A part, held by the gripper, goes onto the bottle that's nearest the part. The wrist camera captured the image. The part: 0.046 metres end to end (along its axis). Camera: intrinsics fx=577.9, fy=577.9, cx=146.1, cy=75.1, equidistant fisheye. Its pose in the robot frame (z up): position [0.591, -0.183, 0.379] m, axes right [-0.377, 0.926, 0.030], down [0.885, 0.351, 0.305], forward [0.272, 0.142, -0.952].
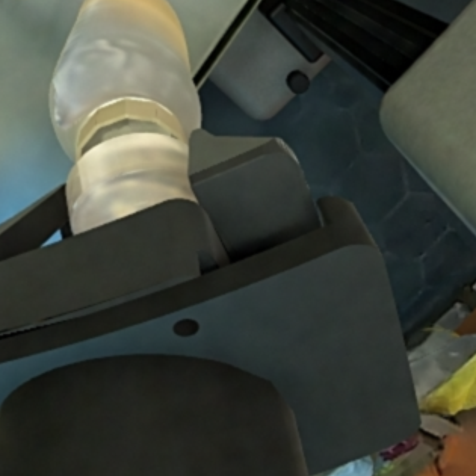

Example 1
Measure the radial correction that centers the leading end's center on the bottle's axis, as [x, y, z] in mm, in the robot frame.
[0.1, -0.3, 0.0]
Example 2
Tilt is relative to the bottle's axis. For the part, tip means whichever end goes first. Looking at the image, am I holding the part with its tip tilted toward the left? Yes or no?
Yes
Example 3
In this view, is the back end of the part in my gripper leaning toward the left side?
No
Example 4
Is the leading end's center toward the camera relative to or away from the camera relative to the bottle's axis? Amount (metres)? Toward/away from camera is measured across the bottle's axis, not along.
0.0000 m
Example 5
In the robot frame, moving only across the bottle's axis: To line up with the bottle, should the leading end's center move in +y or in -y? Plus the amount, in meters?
-y, 0.0003 m
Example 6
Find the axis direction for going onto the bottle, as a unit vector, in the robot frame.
[0.00, 0.00, -1.00]
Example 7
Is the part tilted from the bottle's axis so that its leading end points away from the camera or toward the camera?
Toward
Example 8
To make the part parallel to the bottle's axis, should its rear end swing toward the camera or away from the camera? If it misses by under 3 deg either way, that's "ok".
Toward
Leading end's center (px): (134, 181)
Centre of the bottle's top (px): (132, 169)
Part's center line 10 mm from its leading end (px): (138, 205)
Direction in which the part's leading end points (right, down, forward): [-0.13, -0.60, 0.79]
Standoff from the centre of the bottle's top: 0.0080 m
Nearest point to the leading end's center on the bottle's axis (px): (133, 181)
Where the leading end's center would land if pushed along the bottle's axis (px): (133, 169)
